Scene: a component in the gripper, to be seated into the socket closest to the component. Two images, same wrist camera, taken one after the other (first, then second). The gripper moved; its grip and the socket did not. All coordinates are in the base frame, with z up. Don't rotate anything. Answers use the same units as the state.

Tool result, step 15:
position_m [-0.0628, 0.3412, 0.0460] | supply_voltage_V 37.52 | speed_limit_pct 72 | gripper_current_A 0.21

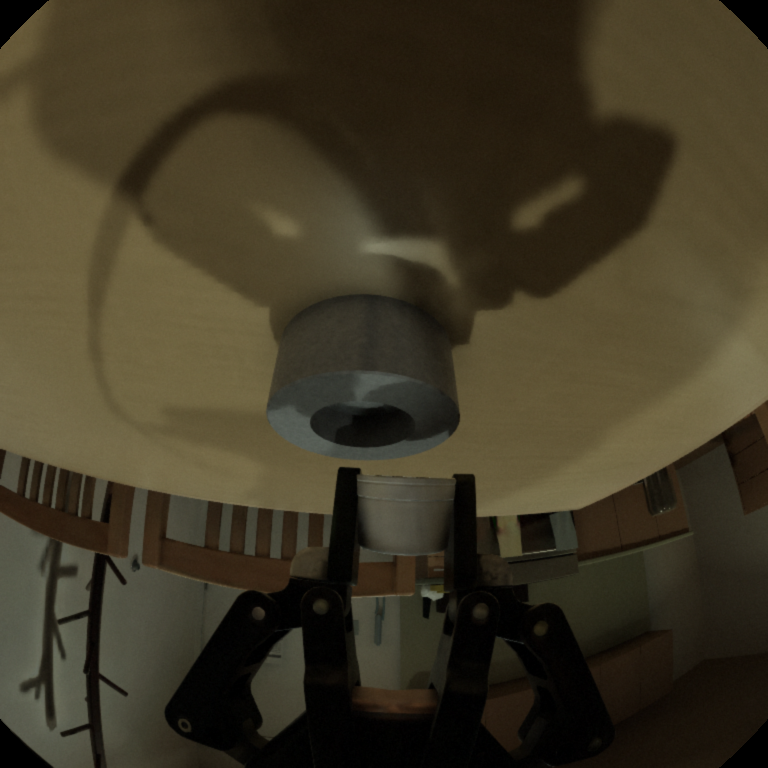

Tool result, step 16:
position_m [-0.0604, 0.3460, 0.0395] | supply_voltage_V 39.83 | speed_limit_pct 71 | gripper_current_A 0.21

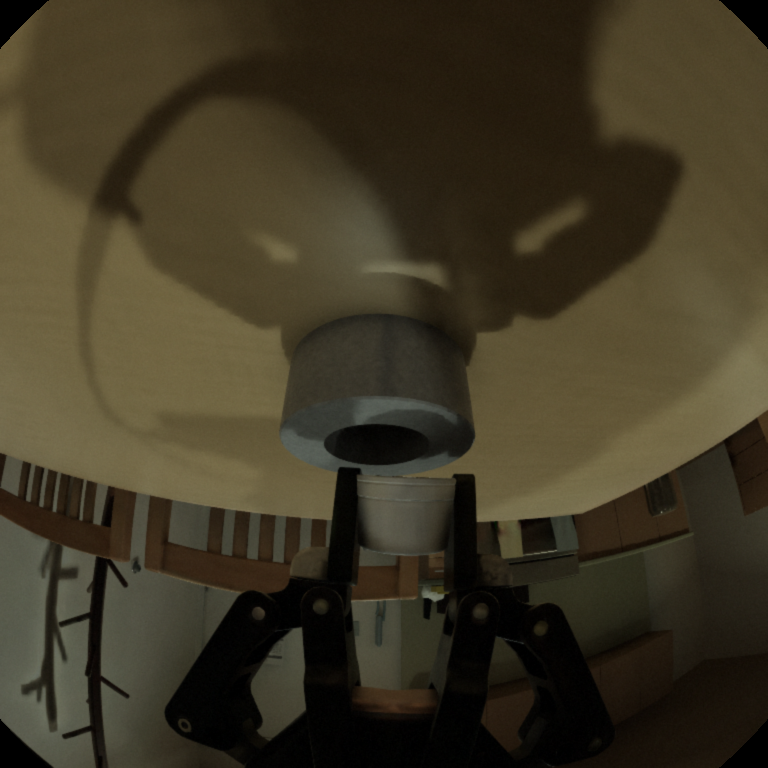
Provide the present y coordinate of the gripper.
0.3460

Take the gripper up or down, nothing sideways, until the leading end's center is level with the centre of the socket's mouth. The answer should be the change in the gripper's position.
[0.0000, 0.0000, -0.0104]

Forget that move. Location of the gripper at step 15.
[-0.0628, 0.3412, 0.0460]

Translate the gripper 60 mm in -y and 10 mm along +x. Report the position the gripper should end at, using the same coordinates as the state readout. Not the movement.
[-0.0504, 0.2860, 0.0395]
